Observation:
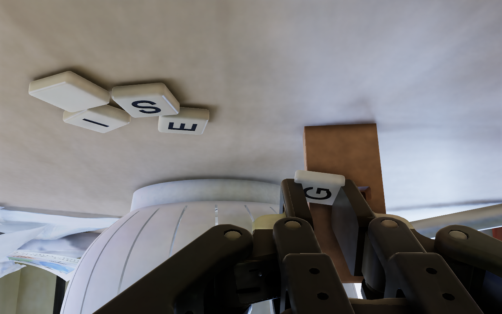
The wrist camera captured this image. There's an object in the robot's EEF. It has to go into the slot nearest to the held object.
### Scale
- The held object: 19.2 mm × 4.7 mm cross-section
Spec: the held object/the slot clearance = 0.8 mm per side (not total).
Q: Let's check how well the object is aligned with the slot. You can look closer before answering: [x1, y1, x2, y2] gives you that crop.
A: [240, 140, 410, 310]
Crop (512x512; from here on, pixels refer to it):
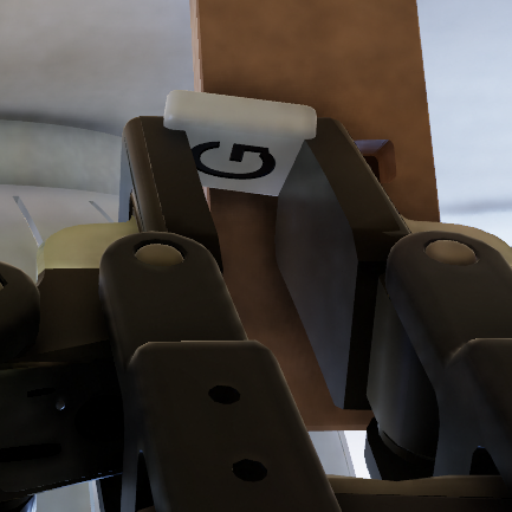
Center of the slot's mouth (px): (321, 163)
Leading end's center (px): (224, 176)
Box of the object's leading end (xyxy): [154, 152, 293, 201]
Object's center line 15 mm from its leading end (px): (238, 126)
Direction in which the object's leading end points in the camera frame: [0.01, 0.52, 0.85]
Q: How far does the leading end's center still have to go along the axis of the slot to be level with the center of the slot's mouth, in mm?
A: Unclear from nearly end-on: about 0 to 13 mm. A side view would help.
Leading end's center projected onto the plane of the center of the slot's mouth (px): (222, 180)
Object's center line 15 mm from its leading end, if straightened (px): (233, 155)
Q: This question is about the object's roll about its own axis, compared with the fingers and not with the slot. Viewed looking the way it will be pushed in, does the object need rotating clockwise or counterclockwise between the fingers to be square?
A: counterclockwise
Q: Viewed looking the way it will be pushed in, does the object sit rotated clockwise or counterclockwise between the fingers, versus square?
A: clockwise
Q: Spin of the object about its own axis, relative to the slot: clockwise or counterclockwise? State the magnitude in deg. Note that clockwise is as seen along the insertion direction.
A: Clockwise, 9°
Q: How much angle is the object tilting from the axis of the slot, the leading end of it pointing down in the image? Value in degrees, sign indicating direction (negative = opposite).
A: 15
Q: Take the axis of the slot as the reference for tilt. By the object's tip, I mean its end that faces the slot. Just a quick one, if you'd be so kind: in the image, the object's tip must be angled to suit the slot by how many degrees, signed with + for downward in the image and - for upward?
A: -15°
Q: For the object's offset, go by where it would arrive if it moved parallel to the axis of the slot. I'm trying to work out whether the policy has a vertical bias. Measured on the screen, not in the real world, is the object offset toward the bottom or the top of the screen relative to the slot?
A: Bottom
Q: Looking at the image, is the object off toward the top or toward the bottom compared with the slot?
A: It's off toward the bottom of the image.
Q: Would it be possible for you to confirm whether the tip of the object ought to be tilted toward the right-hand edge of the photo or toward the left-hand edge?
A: It ought to be tilted toward the right-hand edge.
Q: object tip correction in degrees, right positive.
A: 3
